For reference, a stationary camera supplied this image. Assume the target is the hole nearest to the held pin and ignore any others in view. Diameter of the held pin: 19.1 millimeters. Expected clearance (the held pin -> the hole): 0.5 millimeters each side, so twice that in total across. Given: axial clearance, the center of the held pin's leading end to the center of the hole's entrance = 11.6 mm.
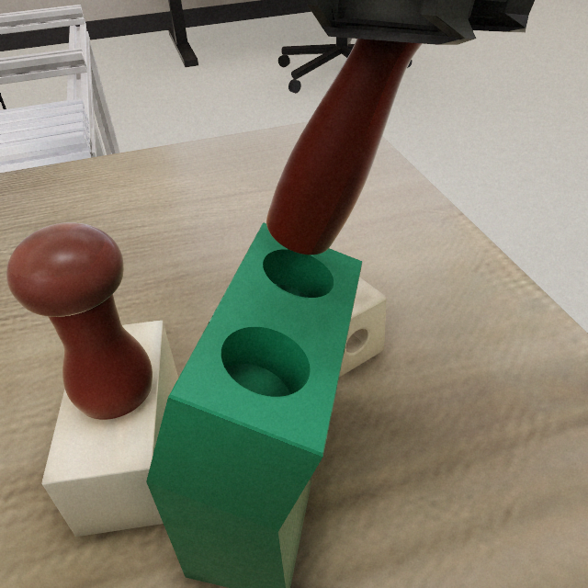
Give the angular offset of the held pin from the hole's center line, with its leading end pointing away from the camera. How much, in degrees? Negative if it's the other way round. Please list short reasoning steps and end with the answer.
If it were straight, the held pin would be seen about 59° from end-on
It's seen about 53° from end-on
Its back end leans 59 - 53 = 6° toward the camera, so its leading end points away from the camera
Final answer: 6
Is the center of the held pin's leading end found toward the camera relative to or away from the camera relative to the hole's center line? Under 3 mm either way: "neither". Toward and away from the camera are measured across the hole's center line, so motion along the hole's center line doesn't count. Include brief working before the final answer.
Leading end at x=298, y=231, hole at x=298, y=272
Gap along the axis ≈ 11.6 mm
Pushed straight in, it lands at x=285, y=266
Its miss has a component of 0.8 px away from the camera
Scale that way ≈ 2.12 px/mm
Offset = 0.8 / 2.12 = 0.4 mm
Final answer: neither
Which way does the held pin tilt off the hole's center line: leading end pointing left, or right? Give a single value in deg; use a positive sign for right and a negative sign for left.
-4
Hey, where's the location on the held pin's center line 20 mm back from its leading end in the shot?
x=328, y=168
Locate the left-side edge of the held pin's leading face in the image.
x=266, y=217
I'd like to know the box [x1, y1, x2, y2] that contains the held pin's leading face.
[265, 208, 331, 256]
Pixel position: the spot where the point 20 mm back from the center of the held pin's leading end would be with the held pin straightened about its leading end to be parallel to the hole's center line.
x=324, y=162
